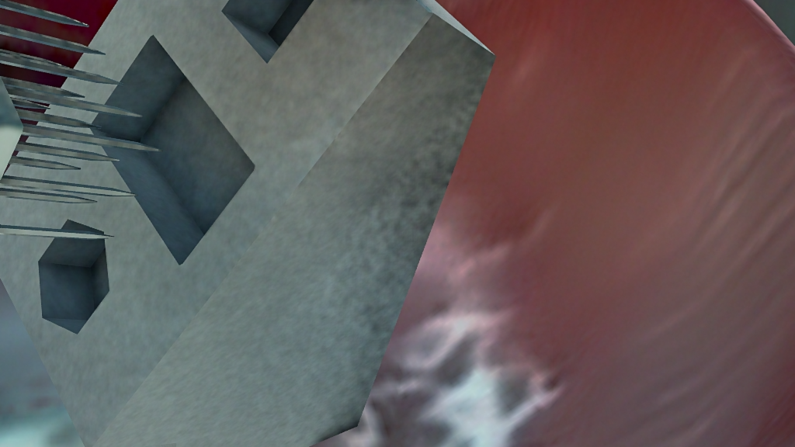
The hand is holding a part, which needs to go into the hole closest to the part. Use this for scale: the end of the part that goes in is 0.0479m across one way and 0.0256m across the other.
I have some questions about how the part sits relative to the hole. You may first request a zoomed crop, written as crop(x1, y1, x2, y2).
crop(0, 0, 410, 410)
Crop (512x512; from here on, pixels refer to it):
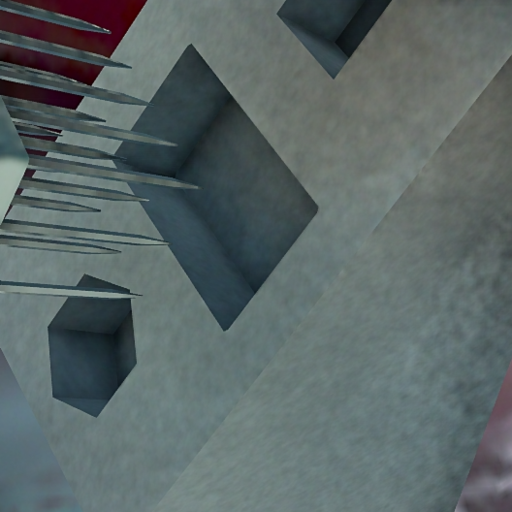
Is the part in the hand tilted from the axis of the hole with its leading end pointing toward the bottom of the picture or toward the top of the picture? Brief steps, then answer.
Leading end at (126, 159)
10 mm back along its center line: (72, 150)
If it were straight, that would be at (77, 145)
The difference has a component of 5.7 px toward the bottom of the picture
At about 5.86 px/mm, that's 5.7 / 5.86 = 1.0 mm
Its rear end leans asin(1.0 / 10) = 6° that way, so its leading end points toward the top of the picture
So: Up
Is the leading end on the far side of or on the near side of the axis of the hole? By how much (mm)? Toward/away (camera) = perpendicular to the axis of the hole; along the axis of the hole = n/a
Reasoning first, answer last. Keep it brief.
Leading end at (126, 159), hole at (206, 181)
Gap along the axis ≈ 19.0 mm
Pushed straight in, it lands at (207, 182)
Its miss has a component of 0.9 px to the near side
Scale that way ≈ 3.49 px/mm
Offset = 0.9 / 3.49 = 0.3 mm
So: 0.3 mm to the near side
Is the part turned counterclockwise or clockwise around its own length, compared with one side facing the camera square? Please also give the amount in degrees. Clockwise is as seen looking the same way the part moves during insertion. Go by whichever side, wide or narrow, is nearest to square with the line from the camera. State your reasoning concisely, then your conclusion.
Across its leading end, its midline runs from (99, 212) to (154, 103)
Square to the camera, that would run from (116, 227) to (136, 90)
So it's rolled about 33° clockwise
So: 33° clockwise
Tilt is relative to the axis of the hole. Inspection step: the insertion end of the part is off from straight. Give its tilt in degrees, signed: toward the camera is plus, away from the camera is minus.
8°
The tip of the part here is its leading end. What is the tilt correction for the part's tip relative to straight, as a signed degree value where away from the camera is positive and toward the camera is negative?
+8°
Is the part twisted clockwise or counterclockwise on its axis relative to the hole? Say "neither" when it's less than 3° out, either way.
neither
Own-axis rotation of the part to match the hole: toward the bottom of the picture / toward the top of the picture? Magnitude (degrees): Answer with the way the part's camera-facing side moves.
1° up
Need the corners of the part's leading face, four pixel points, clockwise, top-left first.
(110, 30), (204, 188), (143, 299), (61, 135)
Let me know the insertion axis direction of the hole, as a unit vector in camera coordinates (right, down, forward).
[0.54, 0.14, 0.83]
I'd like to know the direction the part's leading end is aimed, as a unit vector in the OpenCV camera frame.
[0.67, 0.07, 0.74]
